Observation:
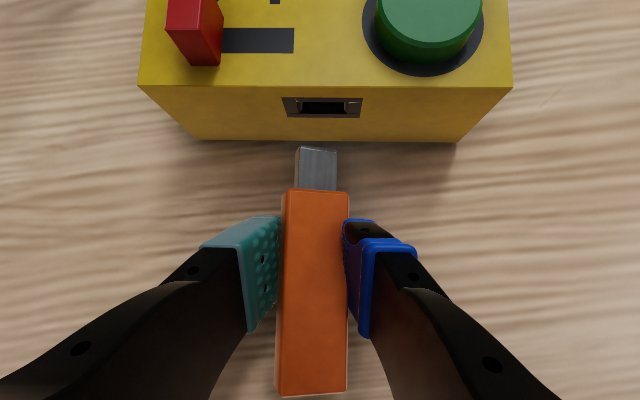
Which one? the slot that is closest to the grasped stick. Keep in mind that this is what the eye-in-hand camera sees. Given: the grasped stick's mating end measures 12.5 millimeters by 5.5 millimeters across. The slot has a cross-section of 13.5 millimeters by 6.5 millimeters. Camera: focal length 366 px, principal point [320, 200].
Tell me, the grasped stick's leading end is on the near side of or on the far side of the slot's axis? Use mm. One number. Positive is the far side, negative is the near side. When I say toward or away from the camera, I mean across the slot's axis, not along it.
4.0
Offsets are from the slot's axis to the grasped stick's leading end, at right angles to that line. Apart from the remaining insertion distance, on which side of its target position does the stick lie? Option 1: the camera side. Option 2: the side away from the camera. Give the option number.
2
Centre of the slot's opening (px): [322, 108]
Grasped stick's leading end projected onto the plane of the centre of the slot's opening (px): [317, 113]
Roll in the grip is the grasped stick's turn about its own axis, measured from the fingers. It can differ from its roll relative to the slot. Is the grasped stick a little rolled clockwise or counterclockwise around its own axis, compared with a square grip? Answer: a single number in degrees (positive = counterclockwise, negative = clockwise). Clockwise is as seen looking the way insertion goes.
-18.4
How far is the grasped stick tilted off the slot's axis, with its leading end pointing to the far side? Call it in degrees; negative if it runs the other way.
-0.7
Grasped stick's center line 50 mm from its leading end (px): [312, 311]
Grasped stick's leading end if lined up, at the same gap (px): [321, 144]
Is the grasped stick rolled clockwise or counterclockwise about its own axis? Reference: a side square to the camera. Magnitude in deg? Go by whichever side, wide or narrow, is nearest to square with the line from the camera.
Clockwise, 15.0°
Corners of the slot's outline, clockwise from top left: [298, 102], [346, 103], [345, 113], [300, 113]
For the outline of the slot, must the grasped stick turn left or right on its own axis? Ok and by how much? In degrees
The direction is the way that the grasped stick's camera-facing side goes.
Left, 18.1°
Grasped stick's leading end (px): [316, 148]
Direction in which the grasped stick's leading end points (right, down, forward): [0.02, -0.99, 0.16]
